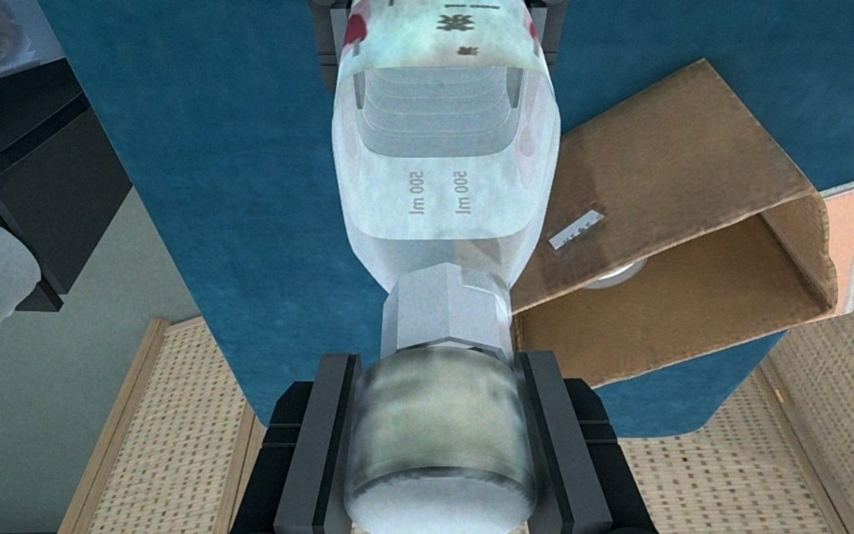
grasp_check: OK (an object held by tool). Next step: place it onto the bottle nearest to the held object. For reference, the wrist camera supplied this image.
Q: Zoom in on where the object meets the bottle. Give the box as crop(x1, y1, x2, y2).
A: crop(280, 204, 610, 534)
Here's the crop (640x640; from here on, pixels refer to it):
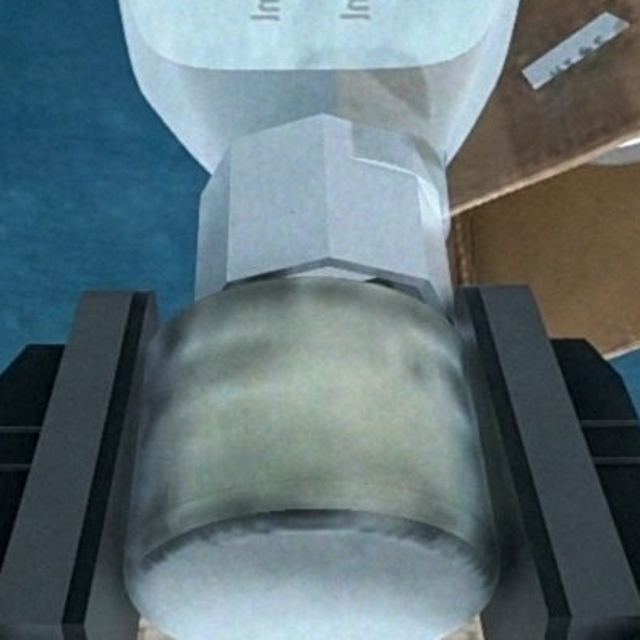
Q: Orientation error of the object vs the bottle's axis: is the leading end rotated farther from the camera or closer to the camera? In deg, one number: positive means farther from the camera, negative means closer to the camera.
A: +5
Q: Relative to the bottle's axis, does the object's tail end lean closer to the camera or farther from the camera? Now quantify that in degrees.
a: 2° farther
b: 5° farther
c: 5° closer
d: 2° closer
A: c
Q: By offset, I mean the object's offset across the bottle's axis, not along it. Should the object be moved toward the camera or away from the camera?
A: toward the camera
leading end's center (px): (305, 378)
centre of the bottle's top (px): (325, 333)
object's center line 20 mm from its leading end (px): (311, 585)
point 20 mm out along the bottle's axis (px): (334, 537)
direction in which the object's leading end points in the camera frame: [-0.01, -0.68, 0.74]
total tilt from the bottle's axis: 5°
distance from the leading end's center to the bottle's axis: 2.6 mm
